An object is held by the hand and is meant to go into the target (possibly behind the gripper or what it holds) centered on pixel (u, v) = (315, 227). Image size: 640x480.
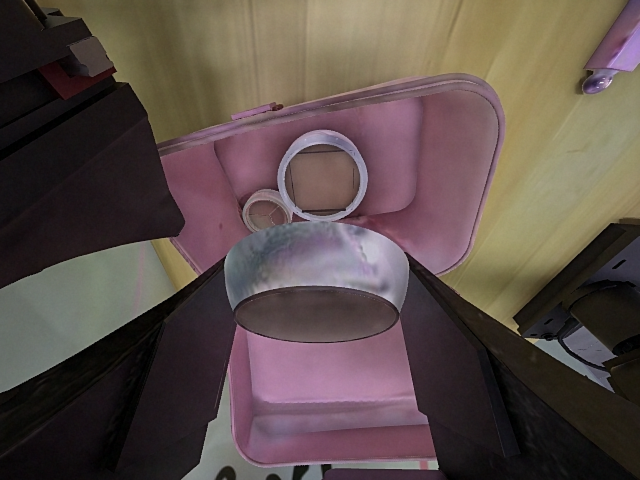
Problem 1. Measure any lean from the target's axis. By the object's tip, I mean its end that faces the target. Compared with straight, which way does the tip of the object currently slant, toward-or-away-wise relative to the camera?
Toward the camera
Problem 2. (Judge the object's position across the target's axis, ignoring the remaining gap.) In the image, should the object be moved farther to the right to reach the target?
No
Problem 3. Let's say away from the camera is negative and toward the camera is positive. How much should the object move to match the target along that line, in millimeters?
-1.2 mm
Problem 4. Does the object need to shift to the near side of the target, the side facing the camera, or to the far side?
far
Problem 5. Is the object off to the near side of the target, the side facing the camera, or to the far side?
near
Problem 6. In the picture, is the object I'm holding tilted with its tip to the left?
Yes
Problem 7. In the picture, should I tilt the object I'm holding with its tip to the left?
No
